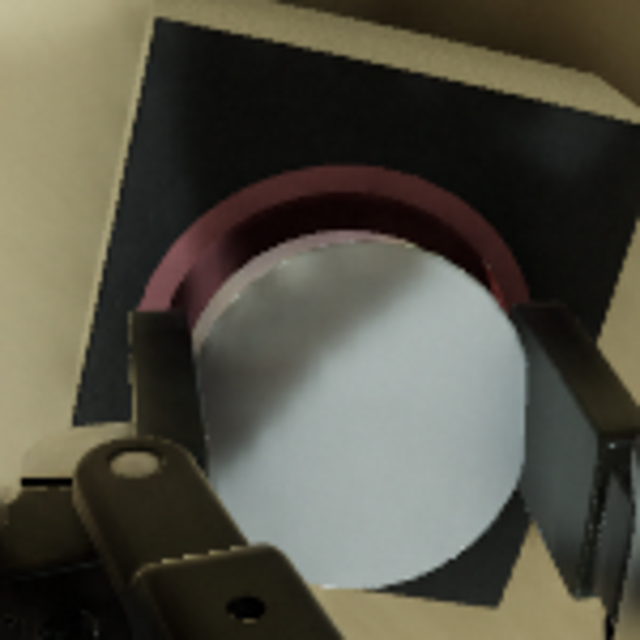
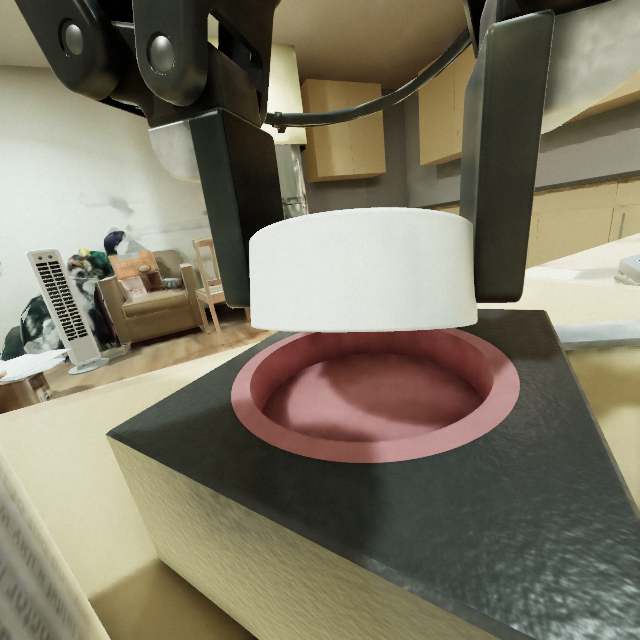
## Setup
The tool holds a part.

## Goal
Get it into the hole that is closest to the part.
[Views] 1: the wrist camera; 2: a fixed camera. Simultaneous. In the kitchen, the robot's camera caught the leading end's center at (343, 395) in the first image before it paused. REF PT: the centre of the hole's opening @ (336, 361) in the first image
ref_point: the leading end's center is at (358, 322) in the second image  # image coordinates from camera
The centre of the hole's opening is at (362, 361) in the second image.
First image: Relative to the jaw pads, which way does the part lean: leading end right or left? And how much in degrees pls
Right, 1°
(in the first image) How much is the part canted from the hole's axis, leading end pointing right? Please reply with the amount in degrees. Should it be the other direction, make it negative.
-5
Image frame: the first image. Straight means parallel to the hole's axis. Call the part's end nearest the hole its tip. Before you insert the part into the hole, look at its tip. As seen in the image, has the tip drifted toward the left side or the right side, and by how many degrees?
The left side, 5 degrees
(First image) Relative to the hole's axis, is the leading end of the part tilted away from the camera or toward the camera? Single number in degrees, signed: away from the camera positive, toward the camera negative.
+15
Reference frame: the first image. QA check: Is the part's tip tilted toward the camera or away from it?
The tip is tilted 15° away from the camera.
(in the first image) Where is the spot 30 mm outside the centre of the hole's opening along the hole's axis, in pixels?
(364, 468)
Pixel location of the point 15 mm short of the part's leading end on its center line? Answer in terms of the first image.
(360, 417)
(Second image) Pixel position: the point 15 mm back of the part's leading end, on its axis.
(356, 251)
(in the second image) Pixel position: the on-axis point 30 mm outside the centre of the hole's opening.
(349, 220)
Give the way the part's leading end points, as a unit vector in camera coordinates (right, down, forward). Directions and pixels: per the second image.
[0.03, 1.00, 0.05]
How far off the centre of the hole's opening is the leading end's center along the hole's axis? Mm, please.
9.3 mm
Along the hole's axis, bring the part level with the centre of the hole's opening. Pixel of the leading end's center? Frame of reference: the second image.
(362, 362)
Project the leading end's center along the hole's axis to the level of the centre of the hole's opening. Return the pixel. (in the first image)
(335, 365)
